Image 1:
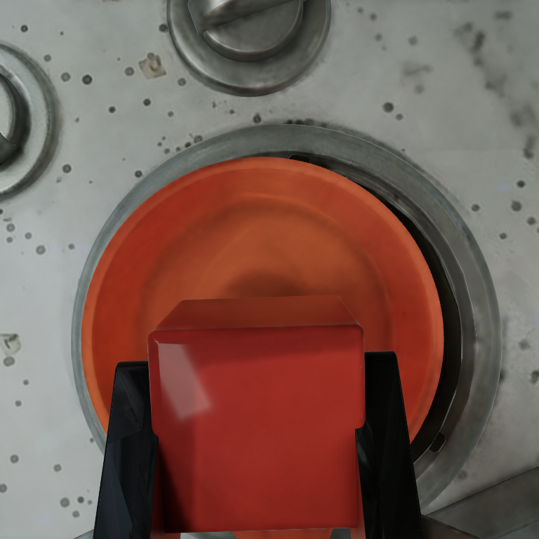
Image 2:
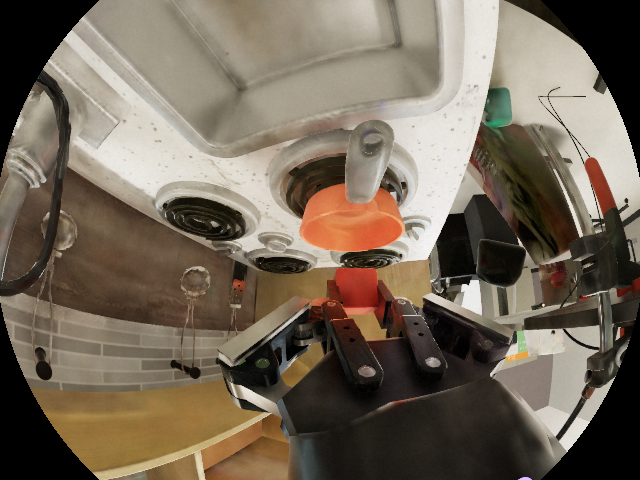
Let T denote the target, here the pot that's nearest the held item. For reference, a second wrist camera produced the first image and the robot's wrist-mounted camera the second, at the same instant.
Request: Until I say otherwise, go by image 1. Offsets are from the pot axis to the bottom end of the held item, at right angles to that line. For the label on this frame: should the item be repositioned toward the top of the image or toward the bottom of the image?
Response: Top

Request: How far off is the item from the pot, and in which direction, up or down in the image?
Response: 3.5 mm down

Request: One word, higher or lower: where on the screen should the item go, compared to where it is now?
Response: higher

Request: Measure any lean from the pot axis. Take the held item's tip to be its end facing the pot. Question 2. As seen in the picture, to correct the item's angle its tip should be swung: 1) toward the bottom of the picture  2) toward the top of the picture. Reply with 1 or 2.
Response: 1

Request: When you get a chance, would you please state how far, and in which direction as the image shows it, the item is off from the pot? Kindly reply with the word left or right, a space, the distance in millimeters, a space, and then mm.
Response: right 0.9 mm

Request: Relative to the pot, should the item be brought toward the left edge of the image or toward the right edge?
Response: It should be brought toward the left edge.
